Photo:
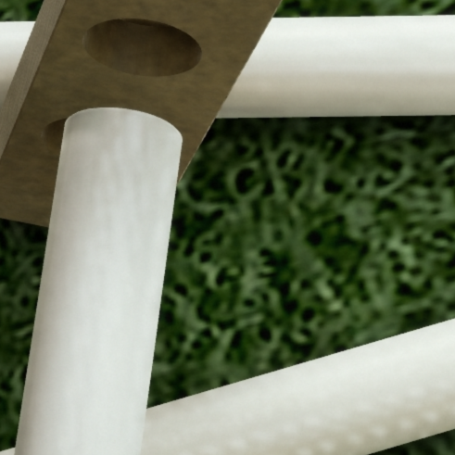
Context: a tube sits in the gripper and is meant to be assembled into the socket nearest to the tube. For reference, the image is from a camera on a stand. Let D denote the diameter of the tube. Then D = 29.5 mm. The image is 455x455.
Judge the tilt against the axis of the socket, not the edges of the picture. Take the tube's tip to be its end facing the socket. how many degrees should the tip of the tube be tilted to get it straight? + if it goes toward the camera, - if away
-3°
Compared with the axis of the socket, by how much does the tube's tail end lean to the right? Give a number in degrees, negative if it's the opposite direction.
0
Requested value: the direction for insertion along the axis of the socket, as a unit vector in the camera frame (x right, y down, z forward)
[0.09, -0.89, 0.44]
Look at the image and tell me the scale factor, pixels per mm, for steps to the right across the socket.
4.0
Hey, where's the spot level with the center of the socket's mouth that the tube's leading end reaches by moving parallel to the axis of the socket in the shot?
[135, 48]
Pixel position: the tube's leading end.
[123, 131]
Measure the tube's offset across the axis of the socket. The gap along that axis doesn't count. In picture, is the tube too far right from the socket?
No
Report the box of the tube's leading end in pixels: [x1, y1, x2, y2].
[65, 106, 182, 155]
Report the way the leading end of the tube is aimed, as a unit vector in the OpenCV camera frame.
[0.11, -0.91, 0.39]
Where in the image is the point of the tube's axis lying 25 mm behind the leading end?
[110, 224]
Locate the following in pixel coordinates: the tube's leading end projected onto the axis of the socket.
[131, 131]
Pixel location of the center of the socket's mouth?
[142, 48]
